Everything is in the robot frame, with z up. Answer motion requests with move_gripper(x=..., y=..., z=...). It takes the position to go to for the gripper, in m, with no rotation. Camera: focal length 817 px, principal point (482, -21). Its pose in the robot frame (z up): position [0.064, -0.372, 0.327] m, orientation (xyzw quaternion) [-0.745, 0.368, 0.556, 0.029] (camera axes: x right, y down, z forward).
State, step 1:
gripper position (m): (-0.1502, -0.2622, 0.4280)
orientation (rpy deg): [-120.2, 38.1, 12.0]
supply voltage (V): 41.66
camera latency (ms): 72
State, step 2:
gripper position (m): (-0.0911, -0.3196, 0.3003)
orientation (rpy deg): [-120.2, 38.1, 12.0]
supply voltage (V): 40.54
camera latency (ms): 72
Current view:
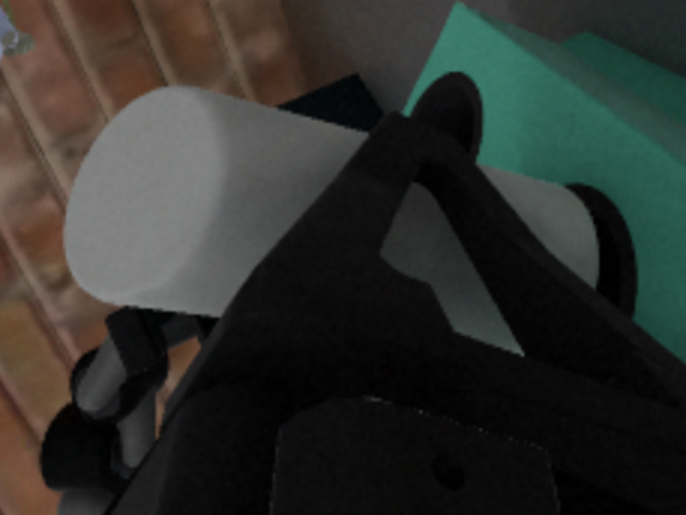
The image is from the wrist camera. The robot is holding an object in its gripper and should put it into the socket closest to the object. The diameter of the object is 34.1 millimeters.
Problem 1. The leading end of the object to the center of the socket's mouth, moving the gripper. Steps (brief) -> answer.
Now at (-0.0911, -0.3196, 0.3003)
Move by (-0.0032, -0.0046, -0.0018)
x: -0.0911 - 0.0032 = -0.0943
y: -0.3196 - 0.0046 = -0.3242
z: 0.3003 - 0.0018 = 0.2985
Answer: move_gripper(x=-0.0943, y=-0.3242, z=0.2985)
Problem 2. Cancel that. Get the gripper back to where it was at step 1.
move_gripper(x=-0.1502, y=-0.2622, z=0.4280)
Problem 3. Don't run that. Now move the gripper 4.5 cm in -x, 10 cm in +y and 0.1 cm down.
move_gripper(x=-0.1361, y=-0.2196, z=0.2993)
